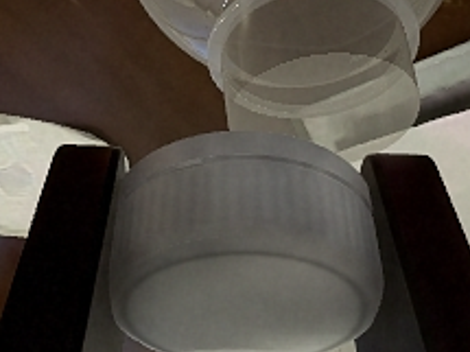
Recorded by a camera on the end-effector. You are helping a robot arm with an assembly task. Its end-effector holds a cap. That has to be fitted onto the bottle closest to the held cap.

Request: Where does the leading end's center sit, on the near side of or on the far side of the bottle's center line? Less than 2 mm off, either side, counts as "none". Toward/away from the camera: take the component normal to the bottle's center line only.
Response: near side

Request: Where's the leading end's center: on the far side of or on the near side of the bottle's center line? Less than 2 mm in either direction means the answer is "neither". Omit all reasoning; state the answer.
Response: near side

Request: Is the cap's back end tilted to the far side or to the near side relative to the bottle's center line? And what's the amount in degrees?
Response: near side, 6 degrees
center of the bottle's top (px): (322, 117)
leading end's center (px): (241, 214)
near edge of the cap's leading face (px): (224, 129)
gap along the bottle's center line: 13.9 mm
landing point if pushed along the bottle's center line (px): (236, 115)
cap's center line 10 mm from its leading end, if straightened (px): (246, 303)
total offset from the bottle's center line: 11.2 mm
